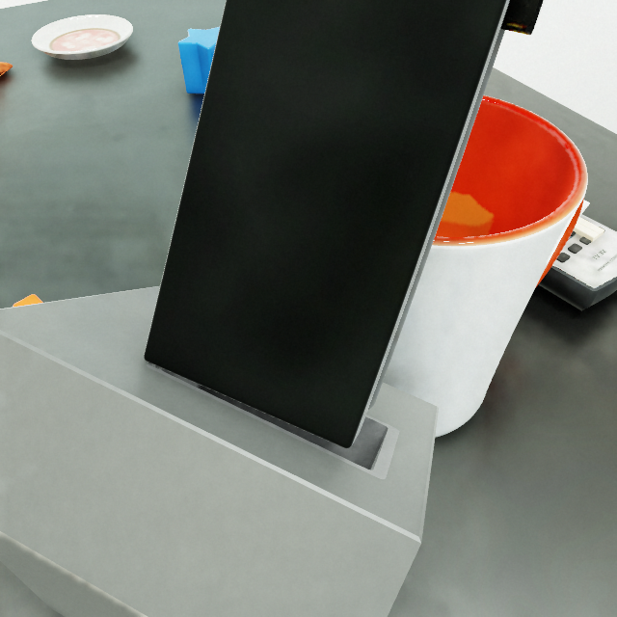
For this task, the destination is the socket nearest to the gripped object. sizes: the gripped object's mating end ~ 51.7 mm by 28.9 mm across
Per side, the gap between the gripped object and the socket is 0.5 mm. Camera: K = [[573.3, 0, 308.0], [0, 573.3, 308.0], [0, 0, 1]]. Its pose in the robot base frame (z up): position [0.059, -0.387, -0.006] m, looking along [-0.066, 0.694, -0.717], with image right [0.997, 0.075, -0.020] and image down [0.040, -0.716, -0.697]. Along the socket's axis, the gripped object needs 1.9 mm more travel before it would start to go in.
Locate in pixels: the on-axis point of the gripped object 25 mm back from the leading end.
[292, 289]
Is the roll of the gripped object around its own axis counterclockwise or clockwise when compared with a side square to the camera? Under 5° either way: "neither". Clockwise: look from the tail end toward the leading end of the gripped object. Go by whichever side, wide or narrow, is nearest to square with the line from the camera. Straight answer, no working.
Clockwise
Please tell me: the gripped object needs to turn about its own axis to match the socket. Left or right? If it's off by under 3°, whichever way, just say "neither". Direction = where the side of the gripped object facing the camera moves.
neither
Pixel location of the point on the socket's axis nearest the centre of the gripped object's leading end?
[284, 393]
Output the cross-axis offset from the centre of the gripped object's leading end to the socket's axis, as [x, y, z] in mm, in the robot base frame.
[5.0, -0.7, -1.6]
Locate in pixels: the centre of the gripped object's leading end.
[263, 385]
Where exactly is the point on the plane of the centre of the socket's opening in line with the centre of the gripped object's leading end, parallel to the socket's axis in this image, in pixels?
[261, 392]
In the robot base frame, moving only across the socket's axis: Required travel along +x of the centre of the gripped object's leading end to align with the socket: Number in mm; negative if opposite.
5.0
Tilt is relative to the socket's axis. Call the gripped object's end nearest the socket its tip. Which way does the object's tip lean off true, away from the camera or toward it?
Away
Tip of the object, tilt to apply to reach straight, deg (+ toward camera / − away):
4°
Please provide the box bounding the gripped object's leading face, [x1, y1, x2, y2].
[139, 335, 374, 452]
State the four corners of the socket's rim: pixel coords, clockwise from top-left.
[158, 369], [213, 346], [389, 427], [372, 471]
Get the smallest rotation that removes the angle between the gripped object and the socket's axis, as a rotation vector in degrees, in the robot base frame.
[-4, 4, -1]
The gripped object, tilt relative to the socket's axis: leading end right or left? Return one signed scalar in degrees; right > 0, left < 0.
4
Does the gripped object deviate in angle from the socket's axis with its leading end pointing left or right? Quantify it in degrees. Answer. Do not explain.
4° right
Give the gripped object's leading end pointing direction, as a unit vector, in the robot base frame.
[-0.26, -0.50, -0.82]
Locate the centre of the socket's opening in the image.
[281, 400]
